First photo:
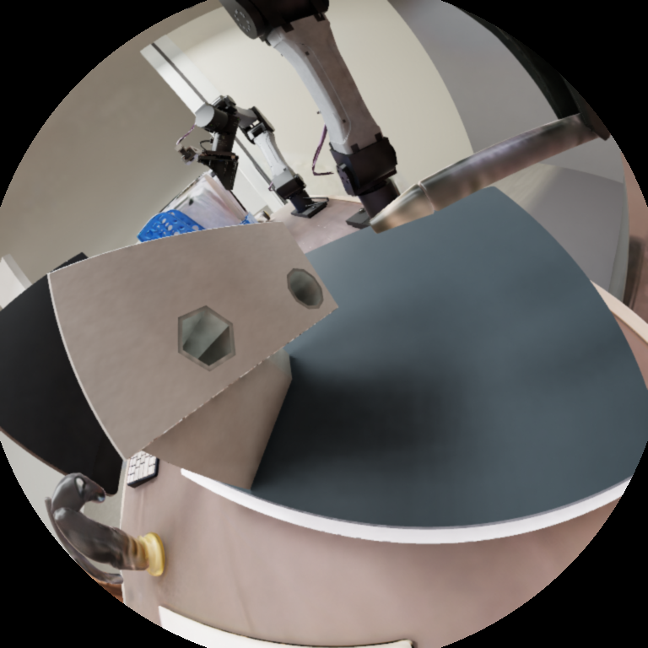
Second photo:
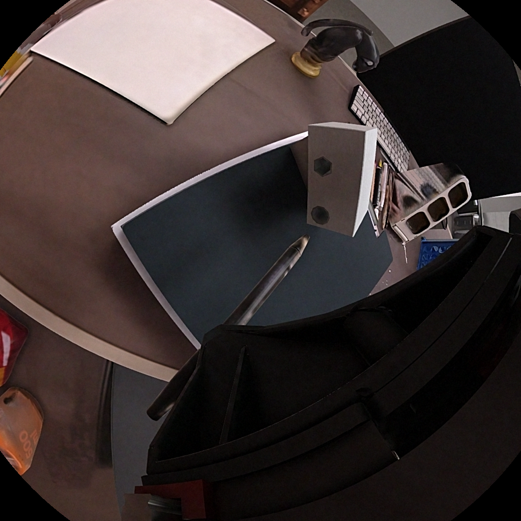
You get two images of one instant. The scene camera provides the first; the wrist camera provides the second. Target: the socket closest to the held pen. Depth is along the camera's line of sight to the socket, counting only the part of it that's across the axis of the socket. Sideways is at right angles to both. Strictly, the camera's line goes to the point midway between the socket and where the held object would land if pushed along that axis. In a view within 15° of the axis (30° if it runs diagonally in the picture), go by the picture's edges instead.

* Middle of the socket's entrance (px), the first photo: (305, 288)
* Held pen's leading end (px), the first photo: (372, 227)
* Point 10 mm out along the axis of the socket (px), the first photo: (326, 272)
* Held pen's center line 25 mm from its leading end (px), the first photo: (447, 185)
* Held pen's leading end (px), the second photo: (307, 236)
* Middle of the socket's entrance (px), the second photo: (320, 215)
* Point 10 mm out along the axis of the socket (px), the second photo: (315, 220)
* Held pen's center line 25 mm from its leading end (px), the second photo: (288, 259)
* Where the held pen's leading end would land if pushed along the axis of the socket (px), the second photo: (323, 218)
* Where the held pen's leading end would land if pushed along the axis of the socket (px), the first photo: (304, 279)

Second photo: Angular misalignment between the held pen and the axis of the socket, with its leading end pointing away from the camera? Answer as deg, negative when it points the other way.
-10.0

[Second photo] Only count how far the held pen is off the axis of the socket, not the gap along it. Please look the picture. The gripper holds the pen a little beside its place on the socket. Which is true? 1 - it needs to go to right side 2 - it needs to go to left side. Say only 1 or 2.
2

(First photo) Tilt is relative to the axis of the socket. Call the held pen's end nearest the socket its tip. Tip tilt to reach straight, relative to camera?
9.2° away from the camera.
